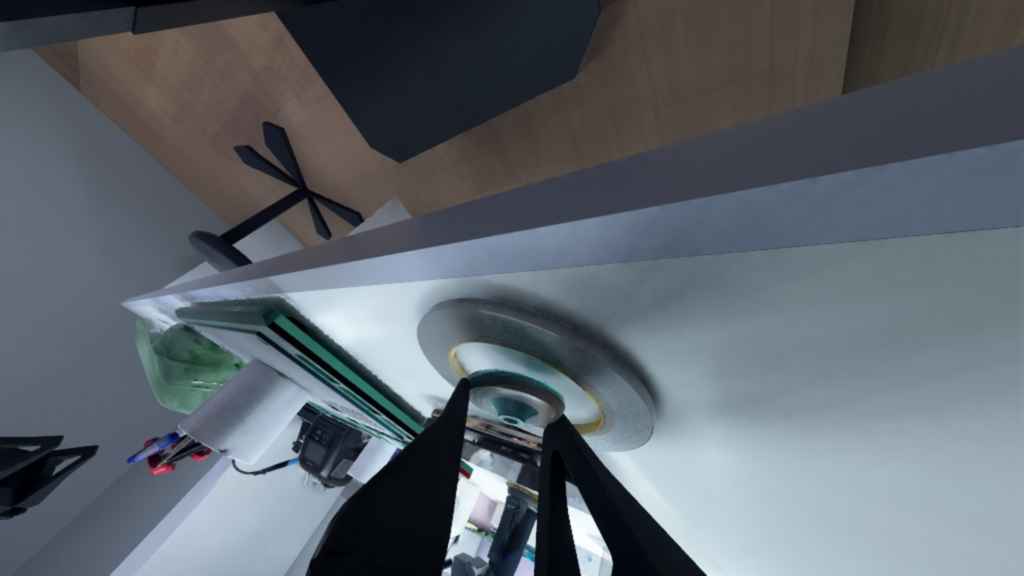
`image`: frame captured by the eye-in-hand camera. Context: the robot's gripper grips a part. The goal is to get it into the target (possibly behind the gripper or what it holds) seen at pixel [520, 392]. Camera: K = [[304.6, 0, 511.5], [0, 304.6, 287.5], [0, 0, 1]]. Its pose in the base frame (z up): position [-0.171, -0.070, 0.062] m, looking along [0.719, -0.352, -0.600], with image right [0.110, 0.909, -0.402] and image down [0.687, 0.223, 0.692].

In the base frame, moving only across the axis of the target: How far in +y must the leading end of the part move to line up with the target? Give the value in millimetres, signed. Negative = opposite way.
-2.1
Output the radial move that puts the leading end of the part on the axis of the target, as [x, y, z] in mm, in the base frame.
[17.7, -2.1, 0.0]
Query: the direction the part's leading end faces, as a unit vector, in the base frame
[-0.04, -0.18, -0.98]
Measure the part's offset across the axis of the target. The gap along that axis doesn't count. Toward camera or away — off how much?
17.7 mm toward the camera.
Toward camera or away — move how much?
17.7 mm away from the camera.
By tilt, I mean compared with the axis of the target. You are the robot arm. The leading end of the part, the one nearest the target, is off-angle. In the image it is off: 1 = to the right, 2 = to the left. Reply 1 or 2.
2
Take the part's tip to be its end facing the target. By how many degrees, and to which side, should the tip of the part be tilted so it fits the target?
11° to the right
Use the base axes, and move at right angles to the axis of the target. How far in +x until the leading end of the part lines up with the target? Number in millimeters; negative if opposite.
17.7
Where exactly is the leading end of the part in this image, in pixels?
(515, 388)
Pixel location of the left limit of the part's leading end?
(470, 375)
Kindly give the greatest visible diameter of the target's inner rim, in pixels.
166 px
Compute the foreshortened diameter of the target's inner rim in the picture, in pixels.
61 px
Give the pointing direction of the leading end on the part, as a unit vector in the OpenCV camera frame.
[0.23, -0.75, 0.62]
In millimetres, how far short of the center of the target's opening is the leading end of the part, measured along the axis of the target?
5.9 mm
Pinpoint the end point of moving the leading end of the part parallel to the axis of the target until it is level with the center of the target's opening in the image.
(521, 376)
